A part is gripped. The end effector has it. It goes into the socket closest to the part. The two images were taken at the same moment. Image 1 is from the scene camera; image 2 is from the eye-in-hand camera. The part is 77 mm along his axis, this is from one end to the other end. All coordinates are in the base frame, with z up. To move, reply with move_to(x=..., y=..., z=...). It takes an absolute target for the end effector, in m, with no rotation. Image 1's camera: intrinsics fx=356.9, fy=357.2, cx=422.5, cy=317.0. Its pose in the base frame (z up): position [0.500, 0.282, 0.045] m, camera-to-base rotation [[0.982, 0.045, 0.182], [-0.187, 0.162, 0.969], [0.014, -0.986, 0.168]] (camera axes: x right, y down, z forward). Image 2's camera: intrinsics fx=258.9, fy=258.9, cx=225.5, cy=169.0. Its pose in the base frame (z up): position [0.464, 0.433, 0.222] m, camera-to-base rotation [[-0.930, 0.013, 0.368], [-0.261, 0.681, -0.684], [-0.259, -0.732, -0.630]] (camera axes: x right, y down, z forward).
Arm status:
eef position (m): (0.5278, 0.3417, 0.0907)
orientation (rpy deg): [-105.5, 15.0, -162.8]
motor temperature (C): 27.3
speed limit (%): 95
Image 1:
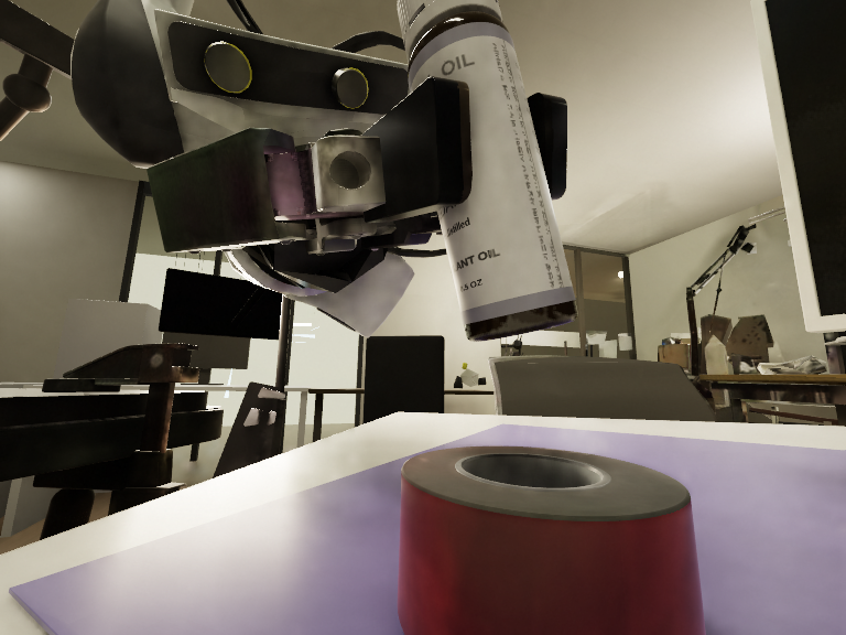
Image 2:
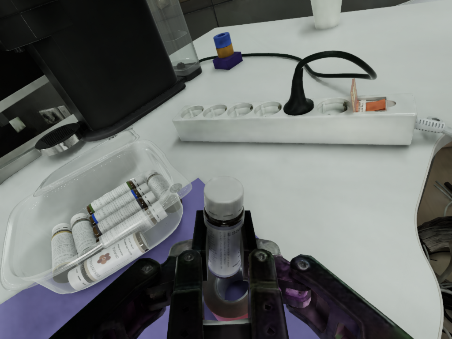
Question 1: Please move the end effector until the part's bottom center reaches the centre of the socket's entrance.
move_to(x=0.5283, y=0.3424, z=0.0630)
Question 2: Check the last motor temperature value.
27.3 C
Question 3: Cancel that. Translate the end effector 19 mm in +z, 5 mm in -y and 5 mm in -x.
move_to(x=0.5228, y=0.3367, z=0.1097)
